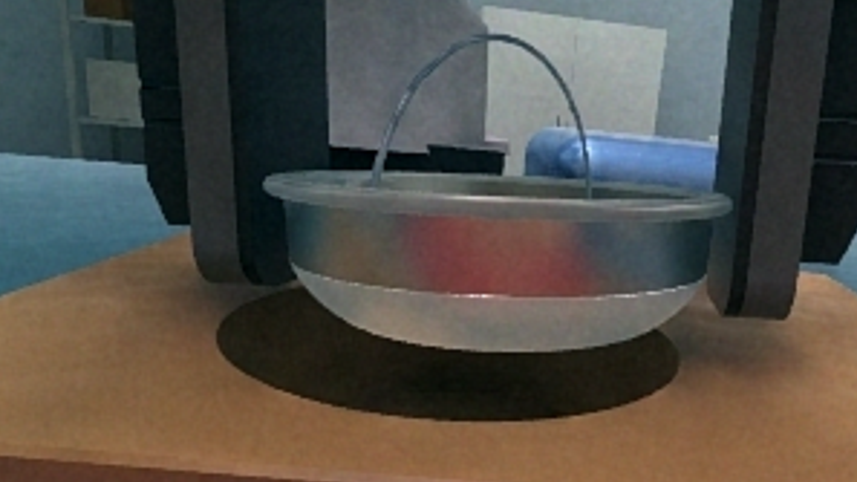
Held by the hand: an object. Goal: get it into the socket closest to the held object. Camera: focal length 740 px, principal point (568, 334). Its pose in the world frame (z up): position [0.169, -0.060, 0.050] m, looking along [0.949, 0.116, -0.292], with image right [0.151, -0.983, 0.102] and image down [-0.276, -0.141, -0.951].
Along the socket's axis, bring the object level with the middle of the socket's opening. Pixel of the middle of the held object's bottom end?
(500, 330)
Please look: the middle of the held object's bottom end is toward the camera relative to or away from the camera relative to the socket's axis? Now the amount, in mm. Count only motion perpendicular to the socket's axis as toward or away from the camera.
Away, 1.1 mm
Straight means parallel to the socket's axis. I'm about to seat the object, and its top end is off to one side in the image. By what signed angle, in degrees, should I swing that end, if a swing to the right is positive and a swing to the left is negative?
3°
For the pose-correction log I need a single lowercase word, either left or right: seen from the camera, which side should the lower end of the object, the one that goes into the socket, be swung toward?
left
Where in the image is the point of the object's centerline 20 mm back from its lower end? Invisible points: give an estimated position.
(506, 141)
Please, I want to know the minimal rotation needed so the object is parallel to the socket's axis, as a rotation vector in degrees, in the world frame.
[4, -3, 0]
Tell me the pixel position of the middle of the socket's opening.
(459, 329)
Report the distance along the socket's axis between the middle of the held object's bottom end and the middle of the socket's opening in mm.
2.0 mm
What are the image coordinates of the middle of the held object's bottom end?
(501, 314)
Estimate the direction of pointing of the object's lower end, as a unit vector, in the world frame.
[-0.05, -0.06, -1.00]
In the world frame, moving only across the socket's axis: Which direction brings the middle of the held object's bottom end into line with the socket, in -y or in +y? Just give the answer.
+y
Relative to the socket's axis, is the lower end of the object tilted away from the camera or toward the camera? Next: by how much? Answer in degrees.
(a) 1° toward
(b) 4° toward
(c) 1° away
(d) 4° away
b
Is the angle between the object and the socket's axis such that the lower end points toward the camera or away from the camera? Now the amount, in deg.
Toward, 4°
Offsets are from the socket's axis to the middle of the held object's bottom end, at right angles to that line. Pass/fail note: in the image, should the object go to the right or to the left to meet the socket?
To the left
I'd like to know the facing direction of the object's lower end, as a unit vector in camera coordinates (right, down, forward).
[-0.05, 0.97, 0.24]
